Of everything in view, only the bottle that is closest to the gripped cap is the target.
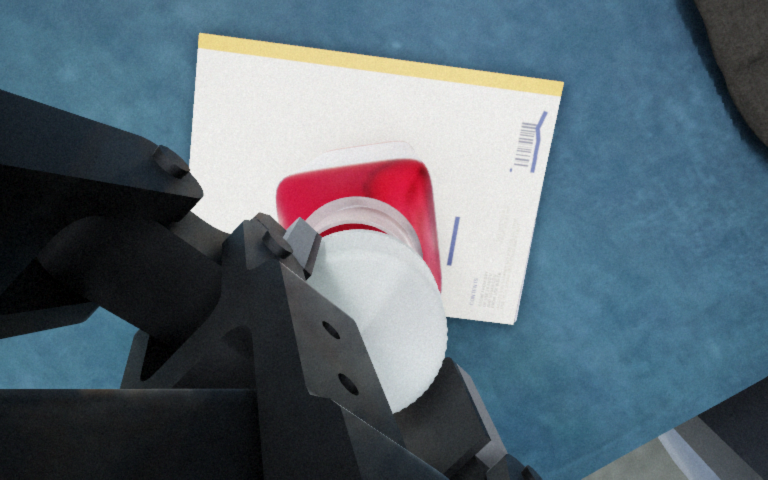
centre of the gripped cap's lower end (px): (358, 309)
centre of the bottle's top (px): (353, 282)
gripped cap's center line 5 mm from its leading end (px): (357, 317)
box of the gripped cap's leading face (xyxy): [277, 228, 439, 385]
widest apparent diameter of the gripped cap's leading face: 163 px
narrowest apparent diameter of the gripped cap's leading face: 155 px
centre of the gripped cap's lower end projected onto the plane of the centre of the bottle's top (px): (360, 292)
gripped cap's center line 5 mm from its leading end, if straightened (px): (357, 317)
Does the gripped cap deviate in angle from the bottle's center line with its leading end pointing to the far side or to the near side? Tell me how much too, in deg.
near side, 1°
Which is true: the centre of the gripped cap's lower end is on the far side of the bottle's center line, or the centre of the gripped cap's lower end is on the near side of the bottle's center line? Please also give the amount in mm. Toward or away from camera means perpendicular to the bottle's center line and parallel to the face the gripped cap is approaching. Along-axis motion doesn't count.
far side, 2.5 mm
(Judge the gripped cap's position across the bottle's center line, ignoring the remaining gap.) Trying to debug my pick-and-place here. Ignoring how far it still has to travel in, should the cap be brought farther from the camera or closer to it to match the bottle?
Closer
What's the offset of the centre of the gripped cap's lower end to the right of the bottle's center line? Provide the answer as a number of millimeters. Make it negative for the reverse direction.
2.2
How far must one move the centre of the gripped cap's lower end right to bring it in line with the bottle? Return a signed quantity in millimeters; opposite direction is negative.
-2.2
